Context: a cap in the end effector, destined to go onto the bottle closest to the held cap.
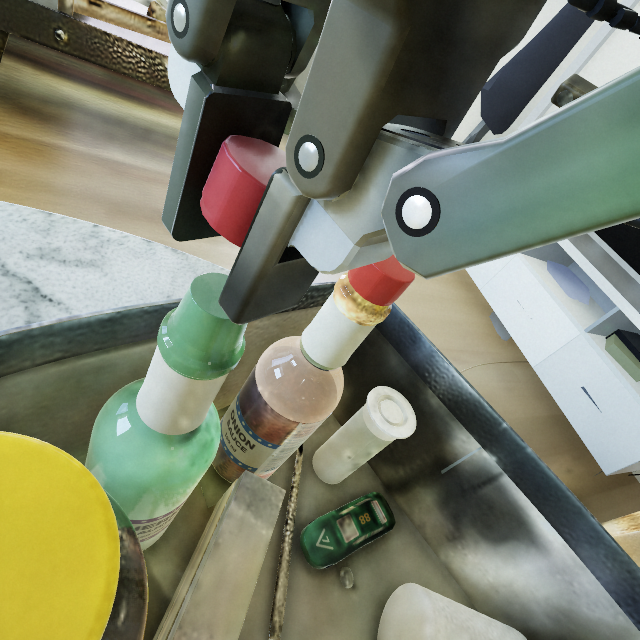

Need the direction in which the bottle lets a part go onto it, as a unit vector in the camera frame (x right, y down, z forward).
[-0.46, 0.64, 0.62]
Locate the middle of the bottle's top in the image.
(223, 295)
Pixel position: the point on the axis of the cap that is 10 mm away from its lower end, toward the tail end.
(268, 186)
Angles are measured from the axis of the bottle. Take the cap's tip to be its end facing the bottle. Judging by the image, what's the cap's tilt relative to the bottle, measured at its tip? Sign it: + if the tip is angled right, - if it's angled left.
-4°
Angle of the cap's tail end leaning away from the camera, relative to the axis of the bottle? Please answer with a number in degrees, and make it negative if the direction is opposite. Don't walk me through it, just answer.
2
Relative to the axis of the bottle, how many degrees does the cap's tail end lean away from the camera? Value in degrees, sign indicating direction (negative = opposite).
2
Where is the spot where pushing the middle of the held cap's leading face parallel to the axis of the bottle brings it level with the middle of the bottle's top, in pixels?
(217, 296)
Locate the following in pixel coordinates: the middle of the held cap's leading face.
(249, 222)
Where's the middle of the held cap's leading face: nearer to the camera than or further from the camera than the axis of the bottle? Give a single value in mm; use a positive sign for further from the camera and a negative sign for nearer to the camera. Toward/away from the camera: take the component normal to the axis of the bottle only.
-1.4
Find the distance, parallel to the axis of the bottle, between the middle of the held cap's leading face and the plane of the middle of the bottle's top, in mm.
25.1 mm
